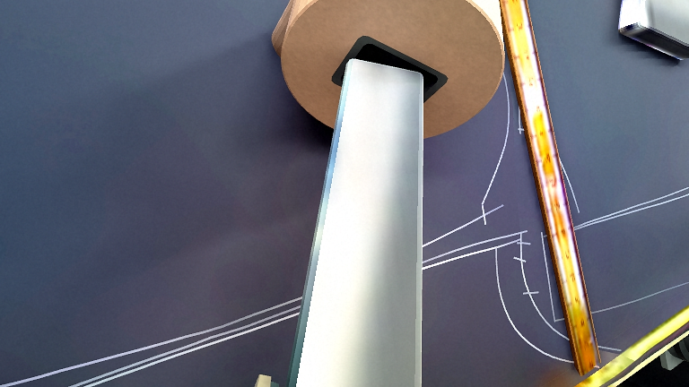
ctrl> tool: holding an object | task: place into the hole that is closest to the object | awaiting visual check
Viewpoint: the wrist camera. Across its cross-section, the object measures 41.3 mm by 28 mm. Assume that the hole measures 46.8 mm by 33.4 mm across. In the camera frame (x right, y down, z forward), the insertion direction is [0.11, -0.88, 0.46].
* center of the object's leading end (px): (380, 83)
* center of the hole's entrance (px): (388, 79)
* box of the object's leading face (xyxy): [342, 56, 423, 108]
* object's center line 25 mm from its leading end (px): (377, 115)
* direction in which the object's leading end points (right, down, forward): [0.12, -0.81, 0.57]
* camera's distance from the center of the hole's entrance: 22.9 cm
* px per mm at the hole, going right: 1.8
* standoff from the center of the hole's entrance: 5.4 mm
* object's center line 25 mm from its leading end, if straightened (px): (377, 119)
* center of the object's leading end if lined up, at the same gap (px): (387, 87)

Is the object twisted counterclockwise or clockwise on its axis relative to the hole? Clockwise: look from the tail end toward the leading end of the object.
counterclockwise

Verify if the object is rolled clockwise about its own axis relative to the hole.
no

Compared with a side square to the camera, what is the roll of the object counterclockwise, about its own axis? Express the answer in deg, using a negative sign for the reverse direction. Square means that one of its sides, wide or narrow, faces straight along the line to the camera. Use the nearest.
-8

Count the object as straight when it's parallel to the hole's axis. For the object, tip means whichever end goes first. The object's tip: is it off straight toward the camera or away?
Away, by 8°.

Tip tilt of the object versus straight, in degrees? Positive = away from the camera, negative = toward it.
+8°
